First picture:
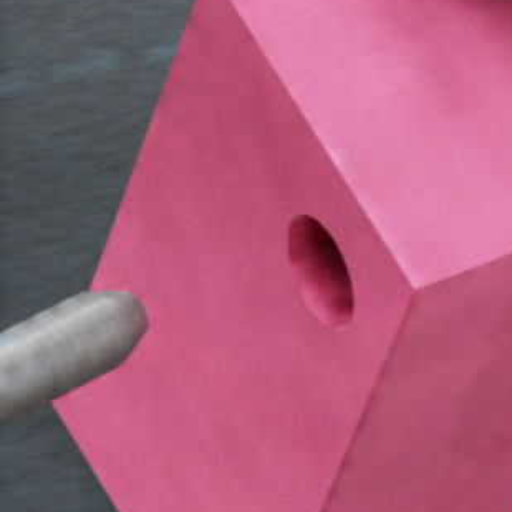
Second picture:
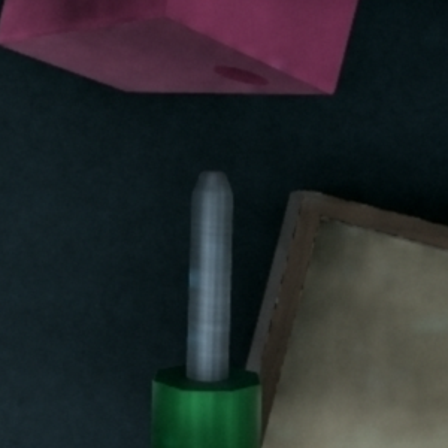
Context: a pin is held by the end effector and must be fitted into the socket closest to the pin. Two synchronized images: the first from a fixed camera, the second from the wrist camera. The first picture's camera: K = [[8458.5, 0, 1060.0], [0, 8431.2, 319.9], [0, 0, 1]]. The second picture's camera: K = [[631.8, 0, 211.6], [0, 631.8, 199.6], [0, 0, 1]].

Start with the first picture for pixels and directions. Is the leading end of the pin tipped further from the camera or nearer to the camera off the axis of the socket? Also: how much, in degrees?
Further, 12°
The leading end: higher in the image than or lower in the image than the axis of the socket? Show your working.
Leading end at (133, 312), socket at (320, 272)
Gap along the axis ≈ 17.8 mm
Pushed straight in, it lands at (313, 243)
Its miss has a component of 29.3 px toward the top of the picture
Scale that way ≈ 11.78 px/mm
Offset = 29.3 / 11.78 = 2.5 mm
Answer: Higher
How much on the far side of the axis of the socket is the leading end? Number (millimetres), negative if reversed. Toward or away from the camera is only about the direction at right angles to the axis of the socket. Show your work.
The first picture: leading end at (133, 312), socket at (320, 272)
The second picture: leading end at (213, 171), socket at (240, 75)
Let g be the gap along the axis, d the offset away from the first picture's camera, and s the offset downward in the first picture
s ≈ -2.5 mm
In the first picture it looks 15.8 mm out along the axis: 0.9 g + 0.43 d = 15.8
In the second picture it looks -0.4 mm across the axis (right is positive): -0.88 d + 0.47 s = -0.4
Solving: g = 18.0 mm, d = -0.9 mm
Answer: -0.9
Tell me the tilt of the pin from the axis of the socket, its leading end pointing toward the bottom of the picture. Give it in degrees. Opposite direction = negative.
-5
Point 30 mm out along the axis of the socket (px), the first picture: (14, 390)
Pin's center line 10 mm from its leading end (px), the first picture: (45, 357)
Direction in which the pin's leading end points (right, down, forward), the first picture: [0.66, -0.37, 0.66]
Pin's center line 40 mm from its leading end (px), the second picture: (206, 405)
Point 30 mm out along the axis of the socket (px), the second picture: (198, 240)
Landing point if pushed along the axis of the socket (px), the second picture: (238, 72)
